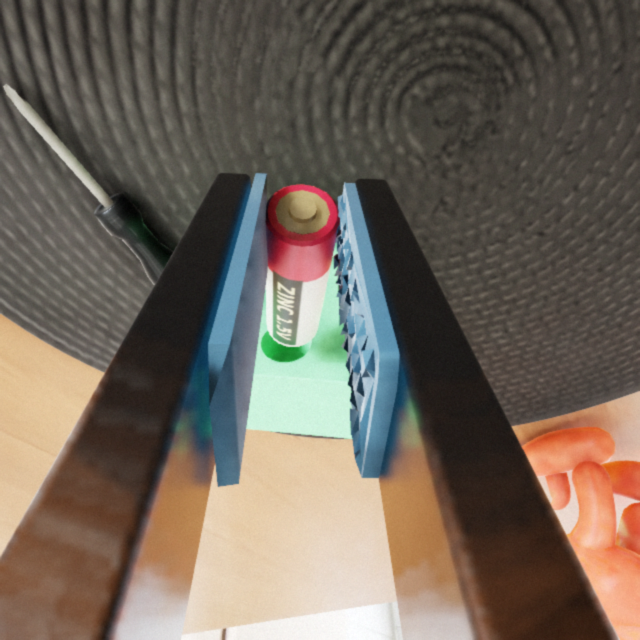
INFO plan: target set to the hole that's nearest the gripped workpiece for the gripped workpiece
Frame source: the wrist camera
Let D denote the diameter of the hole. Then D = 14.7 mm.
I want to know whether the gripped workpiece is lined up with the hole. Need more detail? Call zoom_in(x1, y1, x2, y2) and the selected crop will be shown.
zoom_in(160, 180, 440, 460)
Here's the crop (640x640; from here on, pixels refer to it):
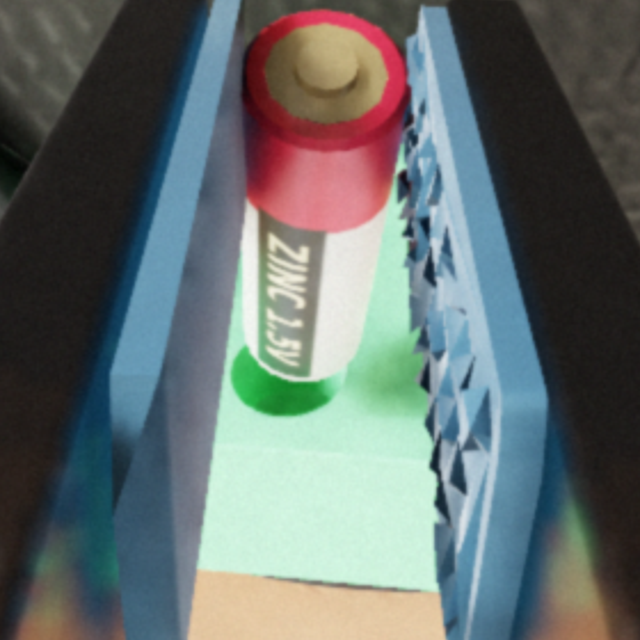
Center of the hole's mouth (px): (288, 371)
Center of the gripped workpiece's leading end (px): (302, 330)
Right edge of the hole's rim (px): (346, 365)
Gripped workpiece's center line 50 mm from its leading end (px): (326, 68)
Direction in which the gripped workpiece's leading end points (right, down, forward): [-0.09, 0.43, 0.90]
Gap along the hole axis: 10.2 mm
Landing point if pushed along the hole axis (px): (307, 385)

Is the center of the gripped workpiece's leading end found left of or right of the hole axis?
Right

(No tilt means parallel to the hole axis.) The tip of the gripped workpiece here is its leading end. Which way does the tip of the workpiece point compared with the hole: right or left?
Left

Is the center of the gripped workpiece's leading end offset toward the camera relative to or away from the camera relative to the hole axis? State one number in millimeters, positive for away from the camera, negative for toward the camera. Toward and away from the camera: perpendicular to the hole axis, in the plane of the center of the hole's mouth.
-2.7

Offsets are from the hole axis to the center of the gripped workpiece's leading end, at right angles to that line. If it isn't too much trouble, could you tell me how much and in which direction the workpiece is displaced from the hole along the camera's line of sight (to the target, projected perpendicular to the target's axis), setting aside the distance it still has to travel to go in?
2.7 mm toward the camera

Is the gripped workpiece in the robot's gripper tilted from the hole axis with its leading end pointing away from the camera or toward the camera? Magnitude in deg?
Away, 18°

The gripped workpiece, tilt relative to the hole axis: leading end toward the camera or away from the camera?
Away
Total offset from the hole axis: 3.5 mm
